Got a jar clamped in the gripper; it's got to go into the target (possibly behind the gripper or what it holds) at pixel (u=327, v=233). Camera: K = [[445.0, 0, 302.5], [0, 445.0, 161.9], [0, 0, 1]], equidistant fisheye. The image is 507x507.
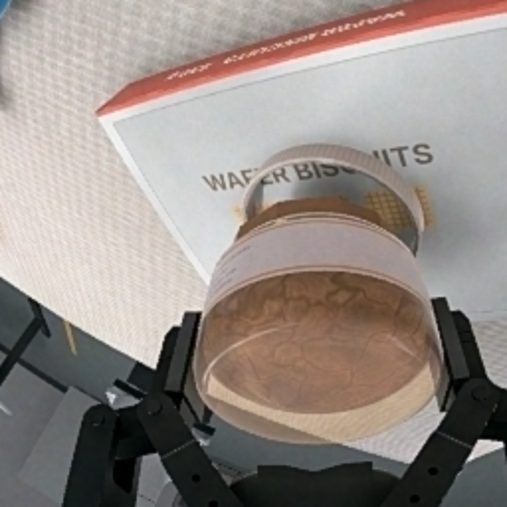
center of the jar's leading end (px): [315, 270]
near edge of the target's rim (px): [348, 168]
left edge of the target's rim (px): [245, 206]
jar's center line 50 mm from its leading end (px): [317, 368]
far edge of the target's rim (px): [311, 282]
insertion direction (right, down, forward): [0.27, -0.58, 0.77]
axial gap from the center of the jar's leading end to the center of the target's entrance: 18.6 mm
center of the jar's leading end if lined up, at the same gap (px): [317, 264]
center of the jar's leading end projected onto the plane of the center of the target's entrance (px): [326, 239]
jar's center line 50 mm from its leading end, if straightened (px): [280, 373]

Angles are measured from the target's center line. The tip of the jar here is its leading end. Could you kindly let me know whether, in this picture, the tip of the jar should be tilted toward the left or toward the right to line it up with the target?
The tip should be tilted toward the right.

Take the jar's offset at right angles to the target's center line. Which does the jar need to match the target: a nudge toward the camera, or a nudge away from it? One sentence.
It needs a nudge toward the camera.

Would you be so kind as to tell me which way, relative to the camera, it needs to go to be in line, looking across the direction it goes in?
Toward the camera

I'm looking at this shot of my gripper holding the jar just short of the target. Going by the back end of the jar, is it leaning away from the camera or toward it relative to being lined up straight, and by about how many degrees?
Toward the camera, 11°

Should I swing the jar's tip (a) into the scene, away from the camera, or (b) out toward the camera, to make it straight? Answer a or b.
b
